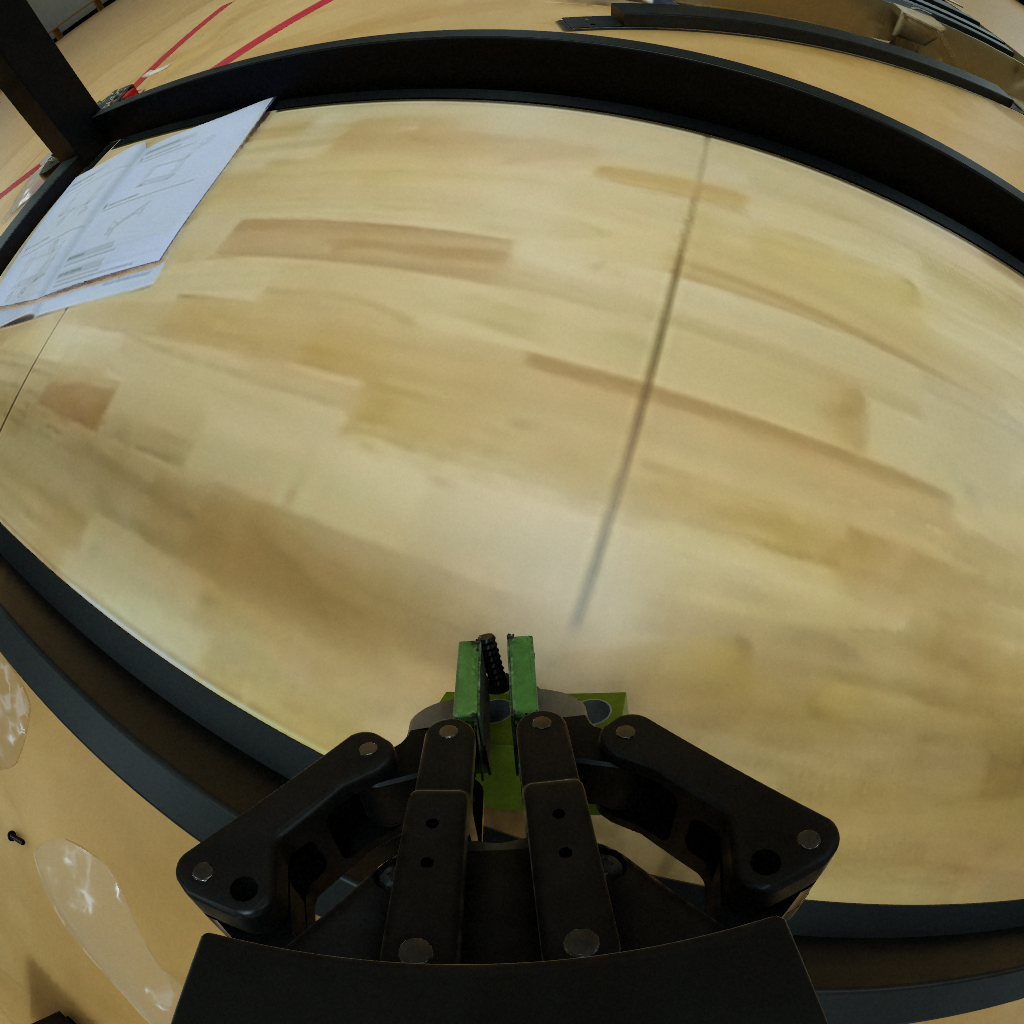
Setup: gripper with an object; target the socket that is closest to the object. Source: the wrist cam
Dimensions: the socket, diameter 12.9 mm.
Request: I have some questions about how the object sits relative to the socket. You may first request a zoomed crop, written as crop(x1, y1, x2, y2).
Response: crop(380, 600, 540, 760)
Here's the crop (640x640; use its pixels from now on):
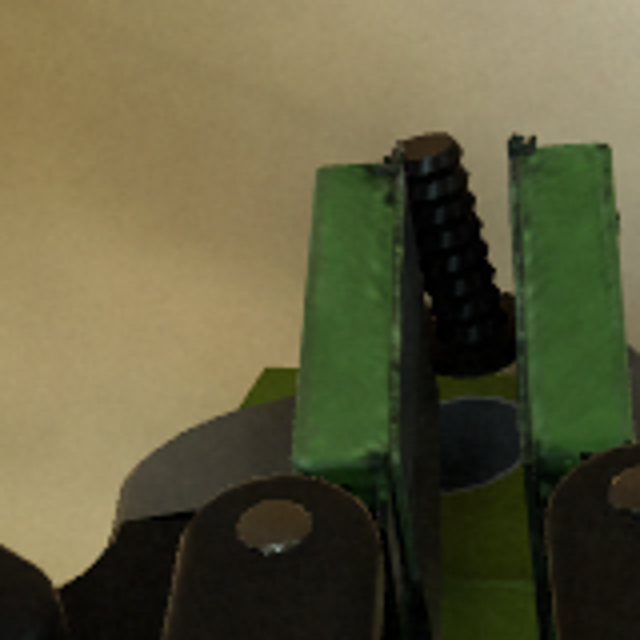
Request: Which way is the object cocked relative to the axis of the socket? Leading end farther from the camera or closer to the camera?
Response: closer
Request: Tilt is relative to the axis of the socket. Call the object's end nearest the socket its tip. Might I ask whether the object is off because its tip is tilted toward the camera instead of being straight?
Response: Yes
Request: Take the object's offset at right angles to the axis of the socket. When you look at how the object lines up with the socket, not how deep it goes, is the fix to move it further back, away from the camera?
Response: Yes
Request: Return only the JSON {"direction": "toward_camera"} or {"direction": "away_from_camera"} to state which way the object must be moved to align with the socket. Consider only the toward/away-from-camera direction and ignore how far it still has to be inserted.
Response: {"direction": "away_from_camera"}
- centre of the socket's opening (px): [458, 443]
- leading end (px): [482, 361]
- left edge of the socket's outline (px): [384, 462]
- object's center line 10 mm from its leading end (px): [452, 253]
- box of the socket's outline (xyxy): [386, 399, 530, 490]
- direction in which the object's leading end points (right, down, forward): [0.23, 0.96, 0.15]
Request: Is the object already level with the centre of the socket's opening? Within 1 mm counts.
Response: no
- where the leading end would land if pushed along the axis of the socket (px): [511, 469]
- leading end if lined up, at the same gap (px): [428, 337]
